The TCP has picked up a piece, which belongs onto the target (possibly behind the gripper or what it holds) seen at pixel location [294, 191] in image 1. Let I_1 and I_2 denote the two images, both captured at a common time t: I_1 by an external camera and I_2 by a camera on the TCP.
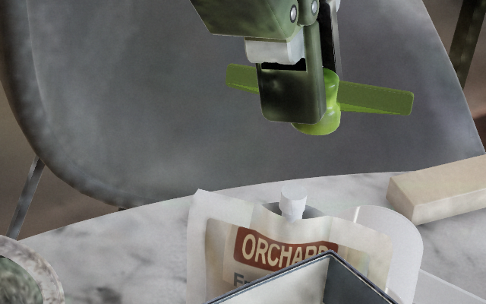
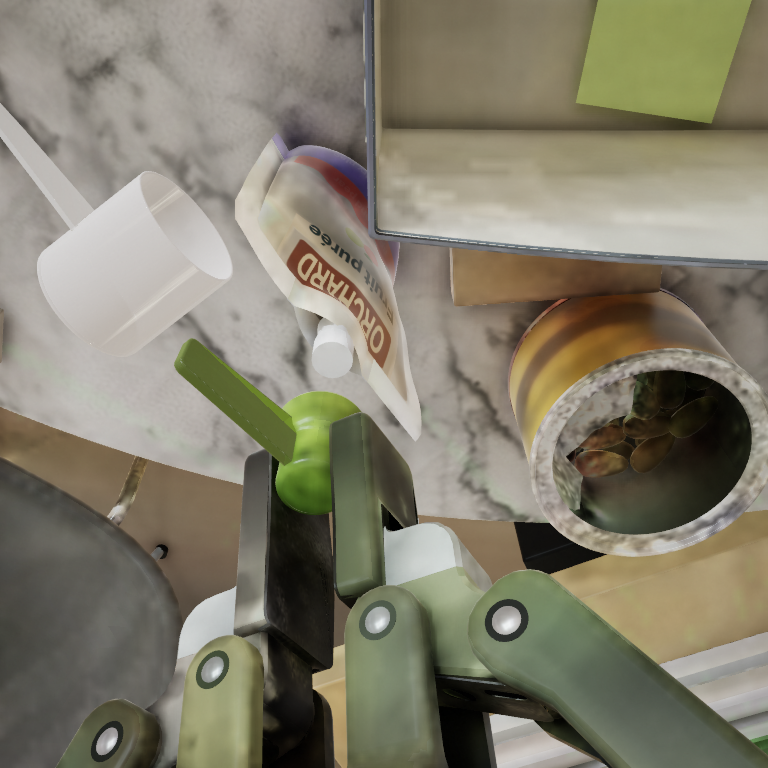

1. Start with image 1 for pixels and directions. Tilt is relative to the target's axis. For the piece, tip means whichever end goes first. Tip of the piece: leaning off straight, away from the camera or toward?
Toward

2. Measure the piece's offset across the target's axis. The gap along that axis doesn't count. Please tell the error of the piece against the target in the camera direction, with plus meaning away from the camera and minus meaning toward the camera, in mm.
-2.5 mm

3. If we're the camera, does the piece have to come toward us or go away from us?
away from us

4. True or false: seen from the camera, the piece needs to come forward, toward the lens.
False

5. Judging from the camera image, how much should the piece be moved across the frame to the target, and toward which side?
2.9 mm toward the left

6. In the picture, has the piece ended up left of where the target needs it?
No
